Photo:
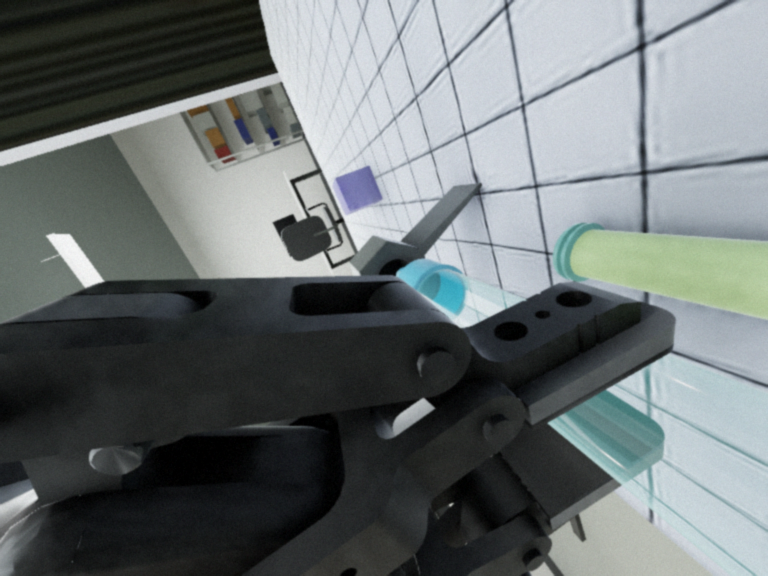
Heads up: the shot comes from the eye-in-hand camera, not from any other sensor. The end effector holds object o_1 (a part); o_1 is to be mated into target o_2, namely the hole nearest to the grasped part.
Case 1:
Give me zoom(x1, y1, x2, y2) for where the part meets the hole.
zoom(340, 220, 490, 370)
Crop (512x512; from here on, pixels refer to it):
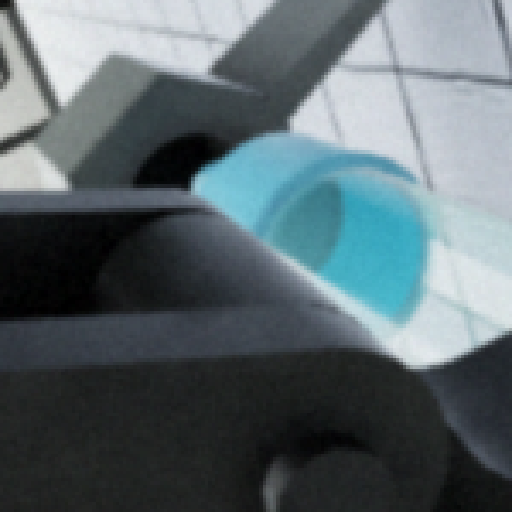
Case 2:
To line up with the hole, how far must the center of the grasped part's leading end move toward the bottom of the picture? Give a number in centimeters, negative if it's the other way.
0.3
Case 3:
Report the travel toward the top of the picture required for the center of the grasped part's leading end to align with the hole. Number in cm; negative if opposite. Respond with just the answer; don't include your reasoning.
-0.3
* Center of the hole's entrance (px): (195,201)
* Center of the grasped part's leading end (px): (216,189)
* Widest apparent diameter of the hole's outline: 138 px
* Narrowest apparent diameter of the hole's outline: 124 px
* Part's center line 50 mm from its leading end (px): (352,268)
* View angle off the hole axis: 26°
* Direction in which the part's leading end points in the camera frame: [-0.33, -0.27, 0.90]
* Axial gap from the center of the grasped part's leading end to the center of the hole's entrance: 0.4 cm
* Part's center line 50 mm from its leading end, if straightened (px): (346,272)
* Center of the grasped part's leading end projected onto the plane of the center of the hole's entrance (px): (209,184)
